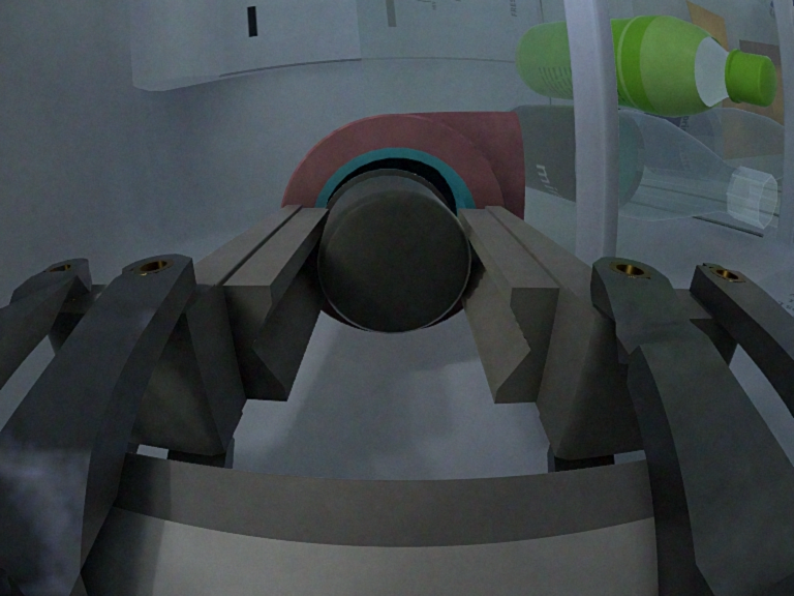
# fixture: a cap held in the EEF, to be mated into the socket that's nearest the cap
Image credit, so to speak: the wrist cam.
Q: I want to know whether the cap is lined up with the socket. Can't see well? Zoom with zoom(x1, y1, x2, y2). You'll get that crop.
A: zoom(210, 100, 500, 390)
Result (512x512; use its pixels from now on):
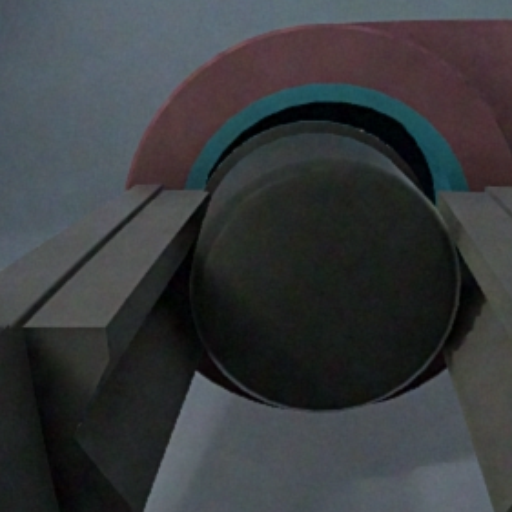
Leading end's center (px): (313, 239)
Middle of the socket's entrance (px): (327, 233)
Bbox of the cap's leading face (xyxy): [194, 120, 430, 348]
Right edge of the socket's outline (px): (454, 203)
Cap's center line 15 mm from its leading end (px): (321, 270)
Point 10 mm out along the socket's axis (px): (332, 252)
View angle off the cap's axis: 17°
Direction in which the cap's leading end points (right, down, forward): [-0.09, -0.42, 0.90]
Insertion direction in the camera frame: [-0.08, -0.43, 0.90]
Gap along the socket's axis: 0.9 mm
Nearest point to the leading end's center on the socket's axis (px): (328, 235)
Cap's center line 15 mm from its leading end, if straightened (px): (319, 270)
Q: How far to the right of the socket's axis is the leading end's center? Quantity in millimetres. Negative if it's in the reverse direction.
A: -2.4
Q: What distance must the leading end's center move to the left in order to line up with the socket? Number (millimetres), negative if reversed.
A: -2.4
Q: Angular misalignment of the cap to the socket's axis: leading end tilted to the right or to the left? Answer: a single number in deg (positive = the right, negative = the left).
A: -1
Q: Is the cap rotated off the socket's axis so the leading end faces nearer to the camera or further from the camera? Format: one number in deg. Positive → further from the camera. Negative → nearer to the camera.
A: 0
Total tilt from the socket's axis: 1°
